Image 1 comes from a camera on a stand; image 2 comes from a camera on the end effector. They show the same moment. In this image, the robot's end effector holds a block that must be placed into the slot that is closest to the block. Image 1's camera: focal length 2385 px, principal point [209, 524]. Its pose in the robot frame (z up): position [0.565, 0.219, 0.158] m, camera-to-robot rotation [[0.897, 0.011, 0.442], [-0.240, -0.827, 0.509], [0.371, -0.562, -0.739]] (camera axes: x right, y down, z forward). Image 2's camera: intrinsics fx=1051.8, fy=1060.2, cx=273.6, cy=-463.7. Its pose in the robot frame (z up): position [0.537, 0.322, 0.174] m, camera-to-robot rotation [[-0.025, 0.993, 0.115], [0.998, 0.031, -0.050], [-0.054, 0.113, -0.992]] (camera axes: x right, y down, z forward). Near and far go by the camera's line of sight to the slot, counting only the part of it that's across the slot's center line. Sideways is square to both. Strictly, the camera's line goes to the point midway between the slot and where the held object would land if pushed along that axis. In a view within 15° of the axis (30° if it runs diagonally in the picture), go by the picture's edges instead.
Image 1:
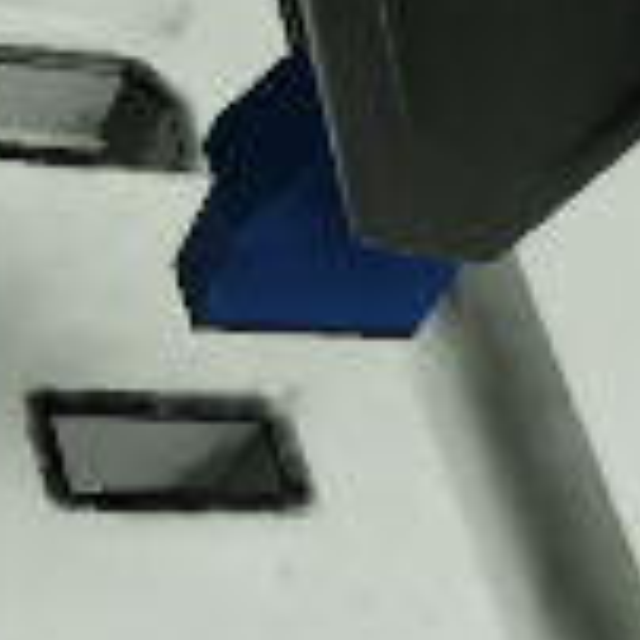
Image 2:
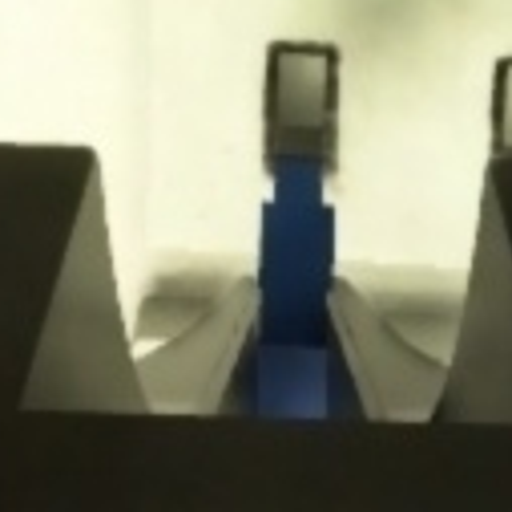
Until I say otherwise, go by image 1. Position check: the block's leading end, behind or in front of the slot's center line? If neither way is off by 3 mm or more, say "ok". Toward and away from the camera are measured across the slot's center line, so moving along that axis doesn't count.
ok
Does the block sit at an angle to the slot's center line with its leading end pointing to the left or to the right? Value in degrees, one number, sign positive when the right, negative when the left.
+2
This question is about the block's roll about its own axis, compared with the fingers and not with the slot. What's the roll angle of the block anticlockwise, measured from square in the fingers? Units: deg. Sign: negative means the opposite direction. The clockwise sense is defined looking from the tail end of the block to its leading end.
-2
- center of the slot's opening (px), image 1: [172, 452]
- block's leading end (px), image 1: [294, 302]
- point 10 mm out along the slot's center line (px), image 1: [219, 375]
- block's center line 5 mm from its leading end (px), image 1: [319, 257]
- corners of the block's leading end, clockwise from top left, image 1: [171, 262], [390, 275], [413, 341], [191, 330]
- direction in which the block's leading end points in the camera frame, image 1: [-0.34, 0.57, 0.74]
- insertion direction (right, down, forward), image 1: [-0.37, 0.56, 0.74]
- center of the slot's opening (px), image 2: [300, 112]
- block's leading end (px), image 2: [296, 217]
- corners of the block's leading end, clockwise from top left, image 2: [276, 154], [321, 157], [315, 280], [270, 277]
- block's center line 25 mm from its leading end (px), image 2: [292, 374]
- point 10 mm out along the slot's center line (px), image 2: [298, 156]
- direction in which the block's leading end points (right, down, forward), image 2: [0.04, -0.09, 1.00]
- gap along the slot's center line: 19 mm
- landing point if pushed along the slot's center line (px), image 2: [300, 126]
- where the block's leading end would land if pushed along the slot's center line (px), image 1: [199, 453]
